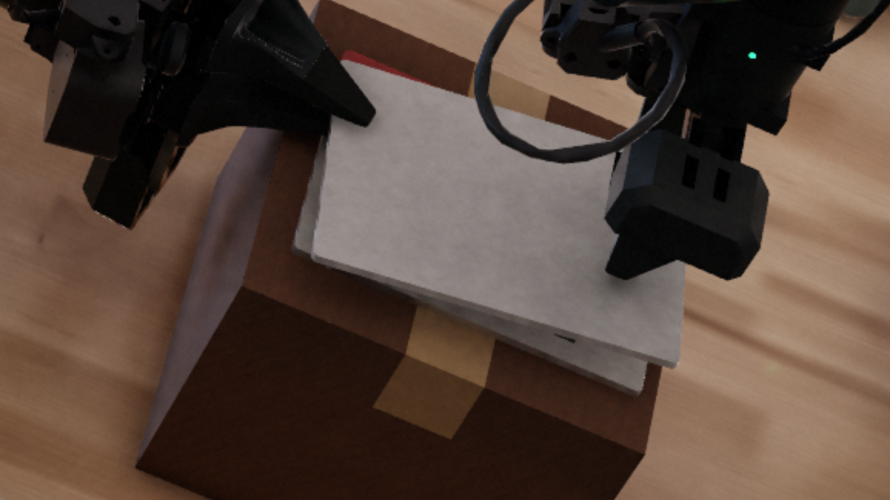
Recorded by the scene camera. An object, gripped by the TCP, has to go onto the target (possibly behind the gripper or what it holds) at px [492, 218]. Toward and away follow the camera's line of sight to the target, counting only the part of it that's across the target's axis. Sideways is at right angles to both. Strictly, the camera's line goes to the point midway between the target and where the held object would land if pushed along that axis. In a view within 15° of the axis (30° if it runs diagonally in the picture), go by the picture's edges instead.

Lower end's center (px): (505, 215)
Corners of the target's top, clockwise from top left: (345, 46), (682, 191), (642, 394), (292, 247)
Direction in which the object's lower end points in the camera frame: [-0.34, 0.69, 0.63]
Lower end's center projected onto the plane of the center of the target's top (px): (485, 246)
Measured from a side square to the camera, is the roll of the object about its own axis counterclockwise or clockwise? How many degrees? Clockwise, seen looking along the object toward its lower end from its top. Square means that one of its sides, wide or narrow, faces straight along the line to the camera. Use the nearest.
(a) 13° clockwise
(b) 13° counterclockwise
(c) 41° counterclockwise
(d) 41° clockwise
b
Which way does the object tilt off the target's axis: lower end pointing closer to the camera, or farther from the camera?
Closer
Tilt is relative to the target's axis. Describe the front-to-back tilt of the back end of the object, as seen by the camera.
Leaning away from the camera
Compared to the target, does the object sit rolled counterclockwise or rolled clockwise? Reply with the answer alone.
Counterclockwise
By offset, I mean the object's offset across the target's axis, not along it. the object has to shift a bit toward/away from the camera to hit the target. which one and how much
away, 17 mm
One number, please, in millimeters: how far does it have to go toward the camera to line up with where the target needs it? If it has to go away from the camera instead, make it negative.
-17 mm
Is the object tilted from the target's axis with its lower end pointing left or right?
Right
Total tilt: 6°
